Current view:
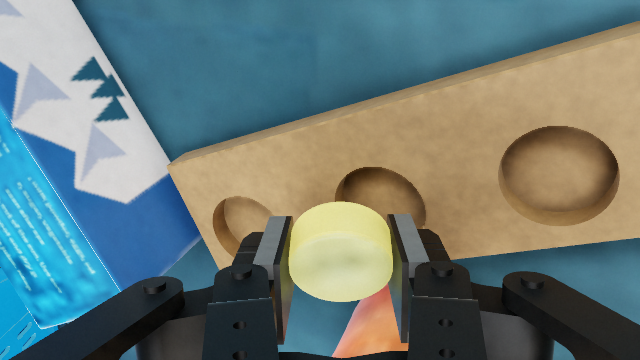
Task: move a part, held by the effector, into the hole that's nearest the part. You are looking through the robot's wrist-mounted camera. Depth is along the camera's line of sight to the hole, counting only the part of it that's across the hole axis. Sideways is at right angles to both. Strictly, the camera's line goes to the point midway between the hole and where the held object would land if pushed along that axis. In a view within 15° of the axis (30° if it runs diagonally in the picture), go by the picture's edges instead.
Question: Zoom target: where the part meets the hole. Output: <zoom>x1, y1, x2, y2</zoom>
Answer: <zoom>220, 120, 450, 350</zoom>
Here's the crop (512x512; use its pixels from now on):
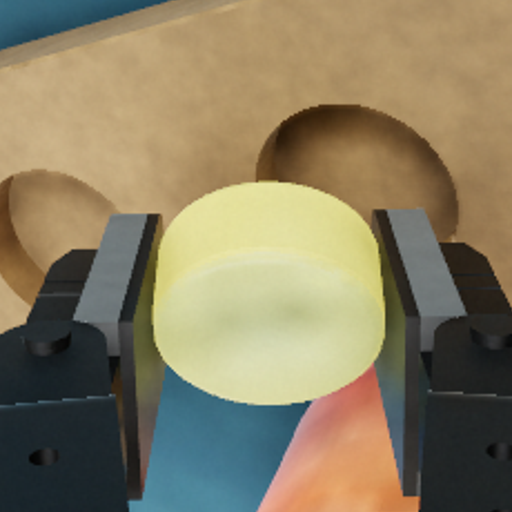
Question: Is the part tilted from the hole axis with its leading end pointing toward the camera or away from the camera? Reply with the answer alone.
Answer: toward
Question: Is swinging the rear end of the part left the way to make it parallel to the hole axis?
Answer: yes
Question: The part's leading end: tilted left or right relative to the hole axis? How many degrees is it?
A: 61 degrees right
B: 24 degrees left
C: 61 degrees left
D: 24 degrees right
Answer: B
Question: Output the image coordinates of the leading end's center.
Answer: [268, 257]
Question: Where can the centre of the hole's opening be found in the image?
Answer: [353, 199]
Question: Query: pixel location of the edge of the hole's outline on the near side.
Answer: [403, 123]
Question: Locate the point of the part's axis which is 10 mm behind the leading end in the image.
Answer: [268, 314]
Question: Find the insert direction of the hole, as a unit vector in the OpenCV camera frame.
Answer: [0.38, -0.44, 0.81]
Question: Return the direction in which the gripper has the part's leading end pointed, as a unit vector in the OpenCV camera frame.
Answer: [0.03, -0.65, 0.76]
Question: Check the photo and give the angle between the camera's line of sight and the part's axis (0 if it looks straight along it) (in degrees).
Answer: 46 degrees
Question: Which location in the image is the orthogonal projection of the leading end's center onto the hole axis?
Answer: [310, 269]
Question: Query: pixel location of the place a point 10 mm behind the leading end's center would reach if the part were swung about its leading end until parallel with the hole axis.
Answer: [240, 298]
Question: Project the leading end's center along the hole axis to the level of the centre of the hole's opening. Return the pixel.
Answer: [314, 188]
